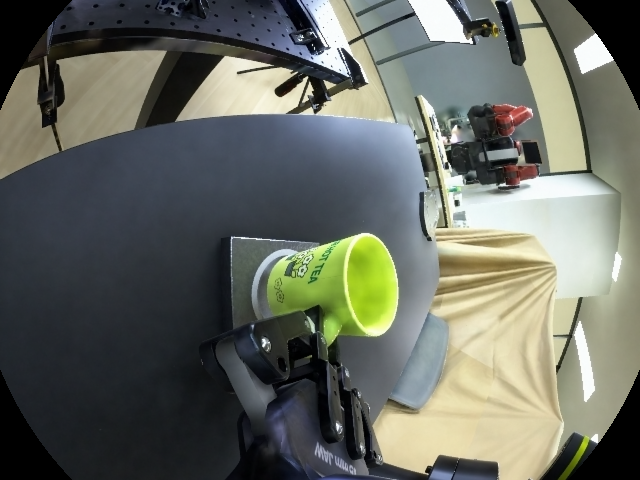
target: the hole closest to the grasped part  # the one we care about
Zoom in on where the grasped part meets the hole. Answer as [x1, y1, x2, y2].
[220, 200, 410, 390]
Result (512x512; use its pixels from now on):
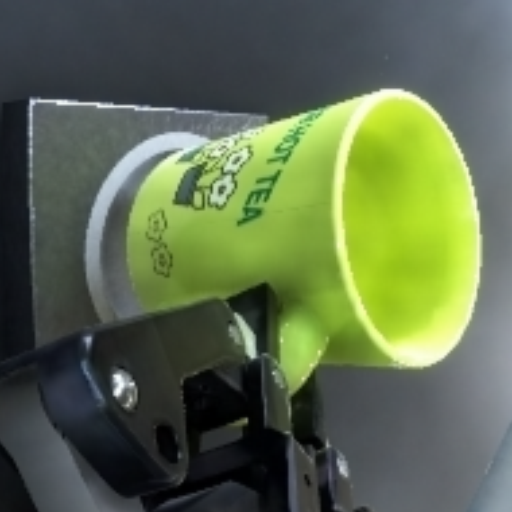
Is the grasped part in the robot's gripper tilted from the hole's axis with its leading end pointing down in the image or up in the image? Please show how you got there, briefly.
Leading end at x=211, y=250
50 mm back along its center line: x=307, y=240
If it were straight, that would be at x=313, y=262
The difference has a component of 21.2 px up in the image
At about 2.86 px/mm, that's 21.2 / 2.86 = 7.4 mm
Its rear end leans asin(7.4 / 50) = 9° that way, so its leading end points down in the image
So: Down
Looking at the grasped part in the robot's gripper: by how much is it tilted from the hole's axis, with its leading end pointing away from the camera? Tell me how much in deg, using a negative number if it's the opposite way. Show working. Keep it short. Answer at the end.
Leading end at x=211, y=250
50 mm back along its center line: x=307, y=240
If it were straight, that would be at x=313, y=262
The difference has a component of 6.4 px toward the camera
At about 1.68 px/mm, that's 6.4 / 1.68 = 3.8 mm
Its rear end leans asin(3.8 / 50) = 4° that way, so its leading end points away from the camera
So: 4
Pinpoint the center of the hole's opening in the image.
x=182, y=248
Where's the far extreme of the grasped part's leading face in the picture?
x=282, y=258
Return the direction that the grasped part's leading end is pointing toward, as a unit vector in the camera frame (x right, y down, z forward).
[-0.73, 0.22, 0.65]
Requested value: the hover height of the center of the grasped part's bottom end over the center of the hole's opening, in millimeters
18.1
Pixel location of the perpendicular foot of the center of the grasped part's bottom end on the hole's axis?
x=213, y=253
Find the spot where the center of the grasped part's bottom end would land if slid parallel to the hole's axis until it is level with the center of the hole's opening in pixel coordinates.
x=181, y=246
